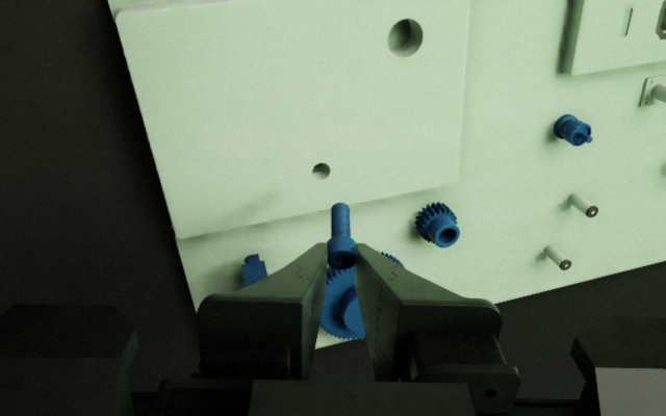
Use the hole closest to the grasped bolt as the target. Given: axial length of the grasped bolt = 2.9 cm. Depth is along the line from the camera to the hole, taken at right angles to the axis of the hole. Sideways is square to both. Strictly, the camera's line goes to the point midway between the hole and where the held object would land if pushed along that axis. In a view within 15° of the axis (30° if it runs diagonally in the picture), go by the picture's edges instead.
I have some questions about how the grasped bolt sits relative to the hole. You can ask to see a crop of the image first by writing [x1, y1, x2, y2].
[280, 140, 430, 290]
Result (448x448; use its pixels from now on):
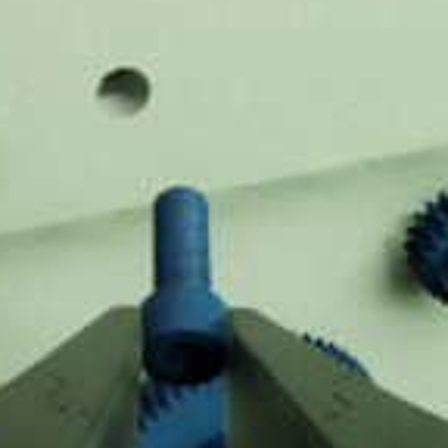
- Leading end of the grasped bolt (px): (180, 205)
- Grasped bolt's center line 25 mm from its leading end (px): (184, 338)
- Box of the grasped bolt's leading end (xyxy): [152, 185, 208, 224]
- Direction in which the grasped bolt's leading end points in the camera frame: [-0.01, -0.72, 0.69]
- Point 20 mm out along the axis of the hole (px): (154, 150)
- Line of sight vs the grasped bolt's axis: 46°
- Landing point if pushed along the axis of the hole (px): (125, 104)
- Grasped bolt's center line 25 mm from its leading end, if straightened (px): (231, 298)

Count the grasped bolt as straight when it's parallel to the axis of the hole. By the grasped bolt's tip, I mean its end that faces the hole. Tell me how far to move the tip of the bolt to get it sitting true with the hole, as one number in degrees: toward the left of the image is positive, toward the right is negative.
19°

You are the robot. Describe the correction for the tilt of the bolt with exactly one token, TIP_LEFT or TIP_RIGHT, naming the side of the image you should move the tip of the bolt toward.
TIP_LEFT

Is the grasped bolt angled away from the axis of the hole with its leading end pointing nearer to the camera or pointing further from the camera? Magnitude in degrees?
Nearer, 9°

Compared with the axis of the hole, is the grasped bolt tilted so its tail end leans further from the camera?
Yes

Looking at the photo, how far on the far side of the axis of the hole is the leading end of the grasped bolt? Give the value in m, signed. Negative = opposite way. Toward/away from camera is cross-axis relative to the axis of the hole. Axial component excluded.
0.0020

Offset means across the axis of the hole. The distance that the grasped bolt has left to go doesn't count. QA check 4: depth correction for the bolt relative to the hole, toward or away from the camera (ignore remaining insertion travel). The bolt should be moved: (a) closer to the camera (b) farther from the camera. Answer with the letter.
a
